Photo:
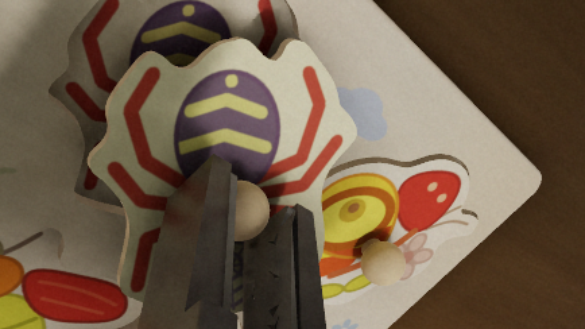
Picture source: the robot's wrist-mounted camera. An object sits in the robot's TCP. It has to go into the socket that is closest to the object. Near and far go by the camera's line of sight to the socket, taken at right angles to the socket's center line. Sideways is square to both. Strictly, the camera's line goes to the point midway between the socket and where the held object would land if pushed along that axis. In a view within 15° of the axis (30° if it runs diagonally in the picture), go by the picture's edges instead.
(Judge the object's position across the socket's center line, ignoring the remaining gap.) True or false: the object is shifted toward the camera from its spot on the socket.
False
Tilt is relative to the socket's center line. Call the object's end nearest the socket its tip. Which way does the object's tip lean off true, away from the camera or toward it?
Away
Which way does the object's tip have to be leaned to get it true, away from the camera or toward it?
Toward
